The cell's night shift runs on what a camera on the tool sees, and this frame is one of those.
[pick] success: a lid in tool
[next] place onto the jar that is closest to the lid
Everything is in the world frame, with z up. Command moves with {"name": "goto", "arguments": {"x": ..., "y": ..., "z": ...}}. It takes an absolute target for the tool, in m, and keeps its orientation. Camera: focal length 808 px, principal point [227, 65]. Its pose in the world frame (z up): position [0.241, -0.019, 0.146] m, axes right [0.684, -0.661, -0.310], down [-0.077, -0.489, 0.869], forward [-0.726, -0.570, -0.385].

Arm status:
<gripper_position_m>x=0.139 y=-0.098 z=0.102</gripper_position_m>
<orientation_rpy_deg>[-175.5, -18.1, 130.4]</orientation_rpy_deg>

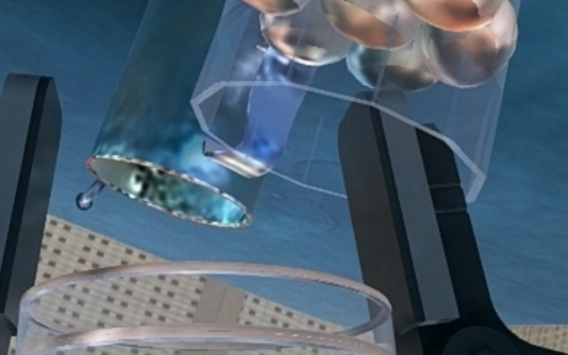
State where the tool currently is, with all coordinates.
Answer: x=0.139 y=-0.098 z=0.102
